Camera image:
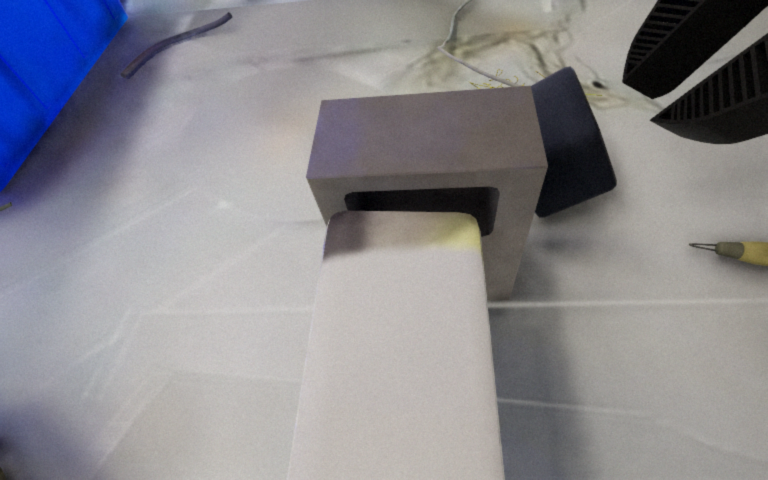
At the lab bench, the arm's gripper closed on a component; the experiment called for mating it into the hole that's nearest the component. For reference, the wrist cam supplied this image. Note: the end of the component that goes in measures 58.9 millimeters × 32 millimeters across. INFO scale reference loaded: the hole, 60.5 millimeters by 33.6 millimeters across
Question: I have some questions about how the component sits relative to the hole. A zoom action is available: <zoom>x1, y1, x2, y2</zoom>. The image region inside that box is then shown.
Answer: <zoom>230, 80, 630, 480</zoom>
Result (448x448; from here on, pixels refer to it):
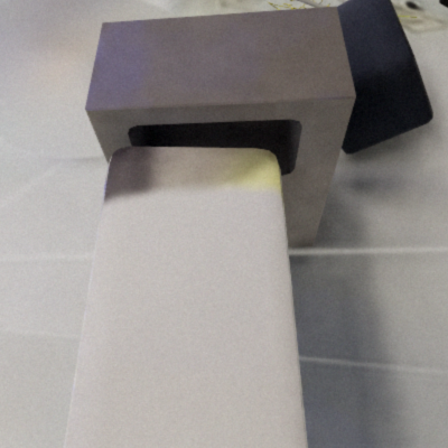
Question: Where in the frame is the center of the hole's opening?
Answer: (214, 151)
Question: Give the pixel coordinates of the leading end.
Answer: (193, 168)
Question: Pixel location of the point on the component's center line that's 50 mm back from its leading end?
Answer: (190, 300)
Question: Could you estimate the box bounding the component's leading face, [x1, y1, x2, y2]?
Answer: [118, 142, 271, 191]
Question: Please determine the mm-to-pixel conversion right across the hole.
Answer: 2.7
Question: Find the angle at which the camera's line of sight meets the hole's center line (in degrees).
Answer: 53.5°
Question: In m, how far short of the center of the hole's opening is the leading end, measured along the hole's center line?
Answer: 0.0055 m
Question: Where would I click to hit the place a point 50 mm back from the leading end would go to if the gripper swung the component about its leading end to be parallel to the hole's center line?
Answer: (189, 301)
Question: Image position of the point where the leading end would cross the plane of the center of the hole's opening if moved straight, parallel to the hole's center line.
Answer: (194, 156)
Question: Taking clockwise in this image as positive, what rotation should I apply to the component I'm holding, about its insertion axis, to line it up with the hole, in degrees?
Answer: -5.9°
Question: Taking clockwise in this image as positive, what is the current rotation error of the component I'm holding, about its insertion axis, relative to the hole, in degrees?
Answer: +5.9°
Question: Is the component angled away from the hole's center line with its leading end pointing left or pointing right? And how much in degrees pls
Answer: left, 0.5°
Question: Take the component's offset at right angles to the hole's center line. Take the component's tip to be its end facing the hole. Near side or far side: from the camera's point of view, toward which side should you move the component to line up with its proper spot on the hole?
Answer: Near side
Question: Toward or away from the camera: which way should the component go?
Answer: Toward the camera
